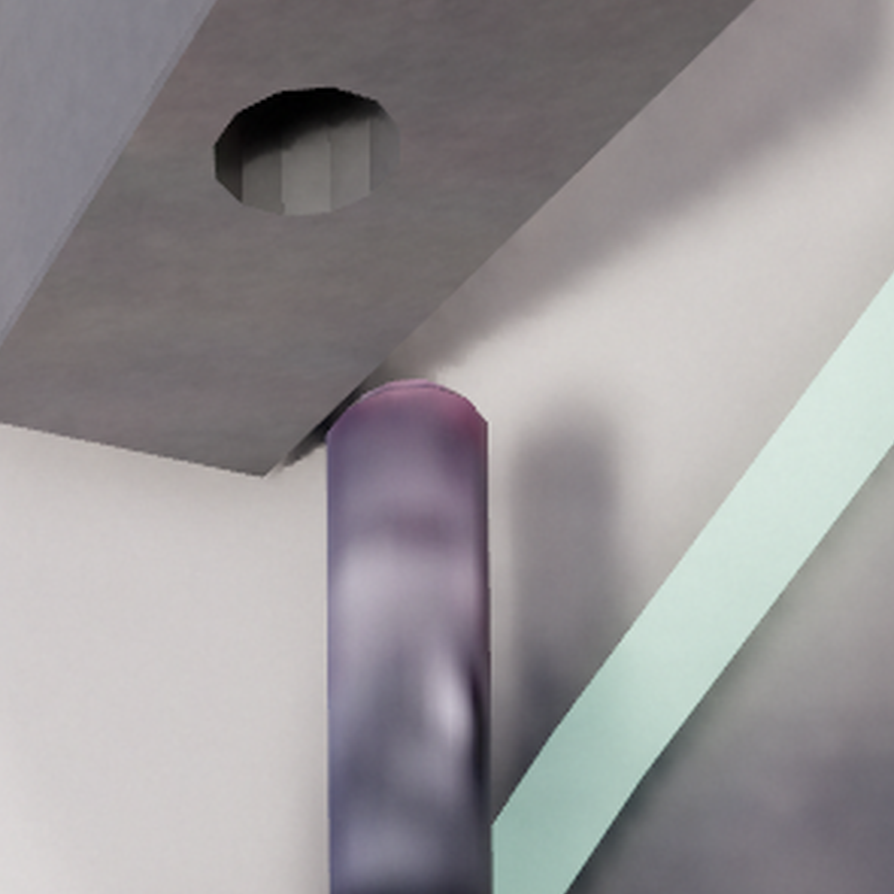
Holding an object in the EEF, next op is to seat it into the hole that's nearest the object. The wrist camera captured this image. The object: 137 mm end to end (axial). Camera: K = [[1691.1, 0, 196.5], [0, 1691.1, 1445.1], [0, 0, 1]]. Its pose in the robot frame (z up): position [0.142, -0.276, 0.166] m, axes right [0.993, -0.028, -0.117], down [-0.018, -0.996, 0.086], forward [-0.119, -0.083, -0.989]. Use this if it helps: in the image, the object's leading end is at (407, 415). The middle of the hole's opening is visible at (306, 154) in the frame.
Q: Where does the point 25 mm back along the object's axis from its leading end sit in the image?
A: (407, 779)
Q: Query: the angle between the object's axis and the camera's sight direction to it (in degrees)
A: 57°
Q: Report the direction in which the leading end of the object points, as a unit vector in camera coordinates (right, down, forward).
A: [0.00, -1.00, 0.04]
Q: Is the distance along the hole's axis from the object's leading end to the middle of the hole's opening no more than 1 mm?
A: no
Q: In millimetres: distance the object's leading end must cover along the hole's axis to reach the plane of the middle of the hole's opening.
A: 17.6 mm
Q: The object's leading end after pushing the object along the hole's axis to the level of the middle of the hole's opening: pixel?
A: (402, 140)
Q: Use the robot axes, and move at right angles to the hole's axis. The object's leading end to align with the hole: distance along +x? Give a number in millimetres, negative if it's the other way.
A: -6.4
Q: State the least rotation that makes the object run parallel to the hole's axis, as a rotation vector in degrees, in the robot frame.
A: [7, 0, 1]
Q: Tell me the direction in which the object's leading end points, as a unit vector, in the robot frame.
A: [0.02, 0.99, -0.12]
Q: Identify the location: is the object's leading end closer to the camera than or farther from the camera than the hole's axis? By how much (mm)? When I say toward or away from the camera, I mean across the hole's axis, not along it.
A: closer, 0.5 mm
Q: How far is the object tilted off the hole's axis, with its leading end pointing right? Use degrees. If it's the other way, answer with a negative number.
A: +1
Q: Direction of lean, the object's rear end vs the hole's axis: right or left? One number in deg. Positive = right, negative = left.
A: -1
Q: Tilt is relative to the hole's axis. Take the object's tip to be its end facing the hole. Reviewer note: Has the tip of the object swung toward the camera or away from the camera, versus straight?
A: The tip has swung 7° away from the camera.
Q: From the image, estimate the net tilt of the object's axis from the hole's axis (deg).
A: 7°
